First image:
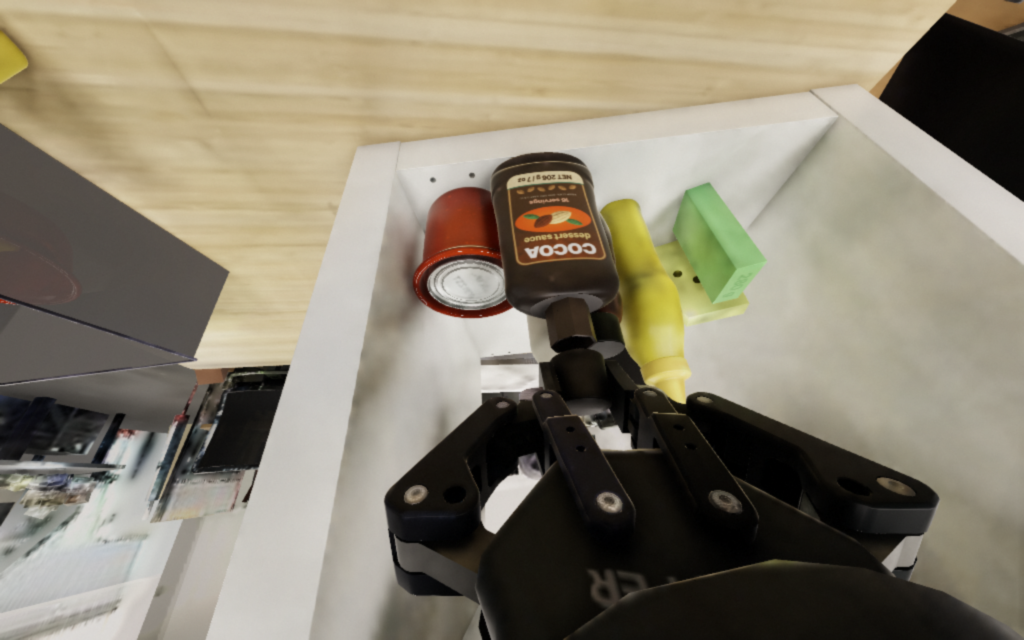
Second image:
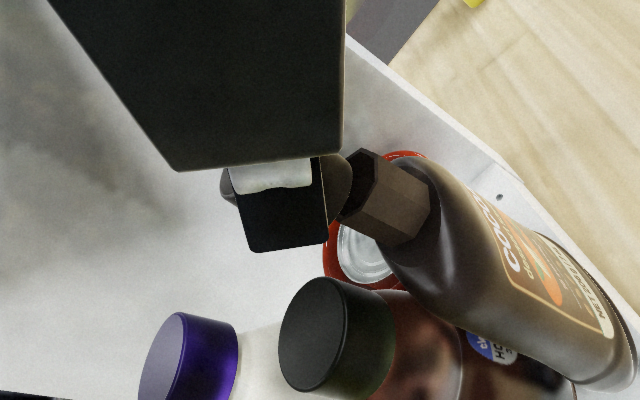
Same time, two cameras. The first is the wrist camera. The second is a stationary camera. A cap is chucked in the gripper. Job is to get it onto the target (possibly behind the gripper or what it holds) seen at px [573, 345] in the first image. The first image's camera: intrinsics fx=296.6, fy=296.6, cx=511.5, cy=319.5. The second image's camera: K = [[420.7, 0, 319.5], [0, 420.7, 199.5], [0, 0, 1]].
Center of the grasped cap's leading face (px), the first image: (576, 361)
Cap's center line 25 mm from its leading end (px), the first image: (582, 405)
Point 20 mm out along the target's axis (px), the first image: (580, 380)
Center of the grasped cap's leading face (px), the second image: (316, 199)
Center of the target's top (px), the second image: (350, 183)
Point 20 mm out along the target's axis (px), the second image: (298, 155)
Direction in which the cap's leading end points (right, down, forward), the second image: [0.72, 0.49, 0.50]
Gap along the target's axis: 6 mm
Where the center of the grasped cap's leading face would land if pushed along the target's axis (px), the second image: (331, 206)
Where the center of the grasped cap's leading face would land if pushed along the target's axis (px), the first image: (574, 351)
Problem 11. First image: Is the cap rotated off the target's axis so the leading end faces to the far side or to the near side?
Far side
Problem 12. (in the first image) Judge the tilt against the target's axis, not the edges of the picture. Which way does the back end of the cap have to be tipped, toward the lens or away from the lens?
Away from the lens
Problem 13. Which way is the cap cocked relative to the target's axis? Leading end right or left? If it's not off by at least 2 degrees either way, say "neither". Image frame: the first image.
Right
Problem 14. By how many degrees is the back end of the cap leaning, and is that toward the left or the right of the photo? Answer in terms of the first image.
3°, toward the left.
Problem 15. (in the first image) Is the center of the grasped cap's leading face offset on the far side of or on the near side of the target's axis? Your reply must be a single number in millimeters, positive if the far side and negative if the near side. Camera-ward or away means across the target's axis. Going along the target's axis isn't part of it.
10
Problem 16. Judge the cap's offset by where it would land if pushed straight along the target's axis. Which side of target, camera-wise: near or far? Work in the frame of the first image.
Far.
